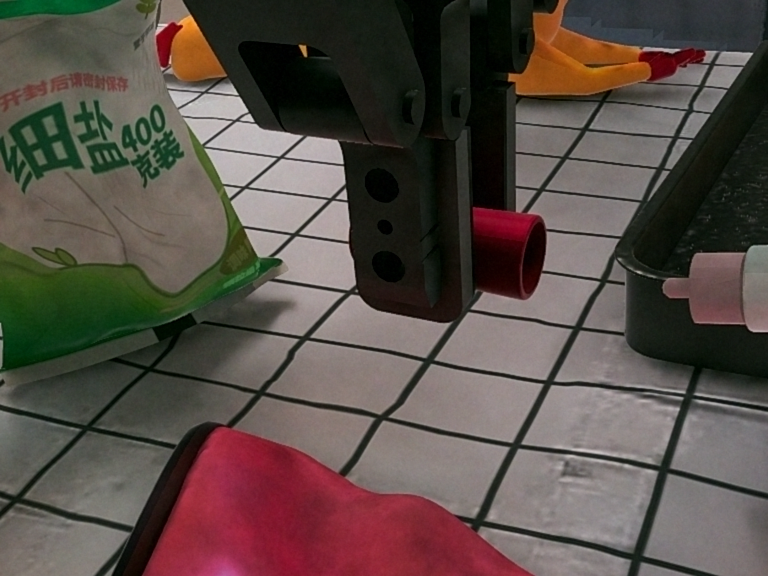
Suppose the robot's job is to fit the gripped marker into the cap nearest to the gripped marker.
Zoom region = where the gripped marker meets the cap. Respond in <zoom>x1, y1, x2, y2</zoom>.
<zoom>418, 120, 768, 470</zoom>
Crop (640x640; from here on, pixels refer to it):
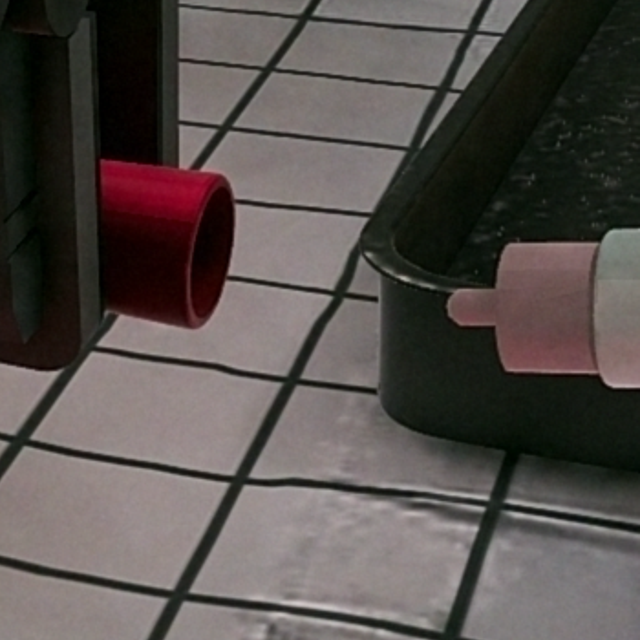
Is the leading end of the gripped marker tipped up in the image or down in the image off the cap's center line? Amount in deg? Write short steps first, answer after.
Leading end at (448, 306)
10 mm back along its center line: (551, 307)
If it were straight, that would be at (551, 324)
The difference has a component of 16.5 px up in the image
At about 10.29 px/mm, that's 16.5 / 10.29 = 1.6 mm
Its tail end leans asin(1.6 / 10) = 9° that way, so its leading end points down in the image
Answer: 9° down
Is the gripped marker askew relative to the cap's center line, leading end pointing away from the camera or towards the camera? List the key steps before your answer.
Leading end at (448, 306)
10 mm back along its center line: (551, 307)
If it were straight, that would be at (551, 324)
The difference has a component of 1.1 px towards the camera
At about 1.23 px/mm, that's 1.1 / 1.23 = 0.9 mm
Its tail end leans asin(0.9 / 10) = 5° that way, so its leading end points away from the camera
Answer: away
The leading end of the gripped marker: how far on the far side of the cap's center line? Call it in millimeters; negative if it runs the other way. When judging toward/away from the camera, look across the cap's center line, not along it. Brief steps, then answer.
Leading end at (448, 306), cap at (212, 252)
Gap along the axis ≈ 24.1 mm
Pushed straight in, it lands at (216, 267)
Its miss has a component of 6.7 px away from the camera
Scale that way ≈ 2.68 px/mm
Offset = 6.7 / 2.68 = 2.5 mm
Answer: 2.5
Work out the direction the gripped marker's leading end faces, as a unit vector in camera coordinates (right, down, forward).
[-0.88, -0.01, 0.48]
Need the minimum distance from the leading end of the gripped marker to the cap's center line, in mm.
2.9
